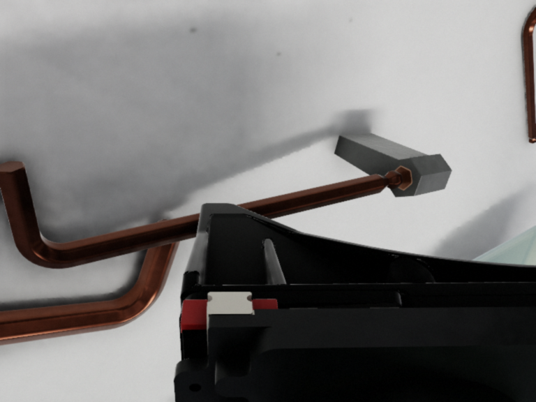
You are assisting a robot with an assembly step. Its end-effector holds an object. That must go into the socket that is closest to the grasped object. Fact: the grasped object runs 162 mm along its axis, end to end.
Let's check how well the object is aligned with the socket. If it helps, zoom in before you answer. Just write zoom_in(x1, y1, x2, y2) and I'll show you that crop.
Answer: zoom_in(340, 140, 440, 240)
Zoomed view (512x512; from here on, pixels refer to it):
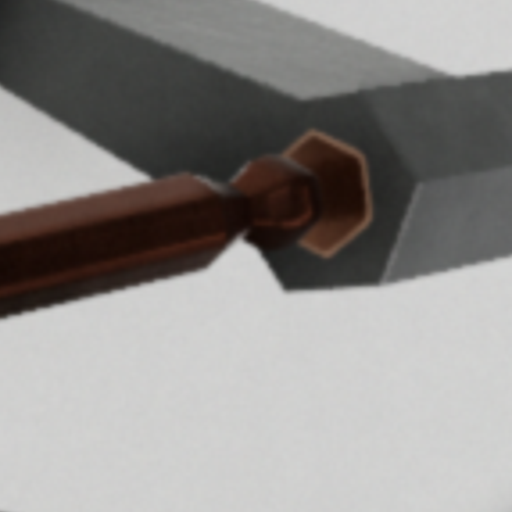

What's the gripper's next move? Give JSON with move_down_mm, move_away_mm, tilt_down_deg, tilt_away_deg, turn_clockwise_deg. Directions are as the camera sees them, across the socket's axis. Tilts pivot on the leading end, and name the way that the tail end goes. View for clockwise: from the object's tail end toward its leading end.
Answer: {"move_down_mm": 0.0, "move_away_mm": -0.2, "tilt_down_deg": -2, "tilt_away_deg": -17, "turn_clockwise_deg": 0}
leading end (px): (307, 195)
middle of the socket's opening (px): (319, 193)
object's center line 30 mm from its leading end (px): (36, 256)
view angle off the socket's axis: 33°
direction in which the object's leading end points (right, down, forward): [0.89, -0.19, 0.42]
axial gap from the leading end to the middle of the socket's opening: 1.6 mm
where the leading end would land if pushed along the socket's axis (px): (317, 194)
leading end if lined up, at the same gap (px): (309, 195)
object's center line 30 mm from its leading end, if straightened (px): (104, 232)
